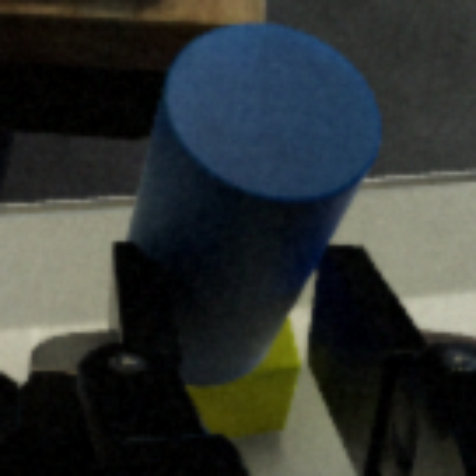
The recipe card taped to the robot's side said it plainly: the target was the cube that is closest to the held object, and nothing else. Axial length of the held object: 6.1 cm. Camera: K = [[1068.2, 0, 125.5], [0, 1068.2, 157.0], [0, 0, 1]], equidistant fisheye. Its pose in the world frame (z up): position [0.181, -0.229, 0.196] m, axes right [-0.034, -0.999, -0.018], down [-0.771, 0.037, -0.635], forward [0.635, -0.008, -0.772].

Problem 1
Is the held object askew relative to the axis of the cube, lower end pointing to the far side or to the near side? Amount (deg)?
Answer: 4° to the far side
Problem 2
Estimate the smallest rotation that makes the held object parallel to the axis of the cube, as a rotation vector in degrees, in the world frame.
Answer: [-8, 5, 0]
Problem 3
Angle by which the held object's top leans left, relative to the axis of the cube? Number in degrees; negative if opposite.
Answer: -9
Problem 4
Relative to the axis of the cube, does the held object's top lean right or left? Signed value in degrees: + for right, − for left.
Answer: 9
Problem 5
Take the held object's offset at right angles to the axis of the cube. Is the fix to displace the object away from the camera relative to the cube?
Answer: Yes
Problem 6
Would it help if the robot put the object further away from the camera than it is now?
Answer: Yes
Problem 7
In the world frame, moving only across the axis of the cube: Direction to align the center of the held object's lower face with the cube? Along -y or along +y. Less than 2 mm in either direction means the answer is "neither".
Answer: -y
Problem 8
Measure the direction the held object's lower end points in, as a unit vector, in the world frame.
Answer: [0.09, 0.15, -0.99]
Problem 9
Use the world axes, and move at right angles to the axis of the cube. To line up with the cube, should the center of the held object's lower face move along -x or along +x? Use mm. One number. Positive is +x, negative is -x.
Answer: 2.3
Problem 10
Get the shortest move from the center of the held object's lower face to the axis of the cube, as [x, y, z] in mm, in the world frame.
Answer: [2.3, -3.5, 0.0]
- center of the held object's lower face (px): [195, 310]
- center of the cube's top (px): [212, 310]
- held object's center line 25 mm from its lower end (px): [224, 242]
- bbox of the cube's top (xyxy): [126, 239, 304, 388]
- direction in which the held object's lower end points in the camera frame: [-0.13, 0.56, 0.82]
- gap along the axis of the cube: 4.0 mm
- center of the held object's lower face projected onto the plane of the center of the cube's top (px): [194, 322]
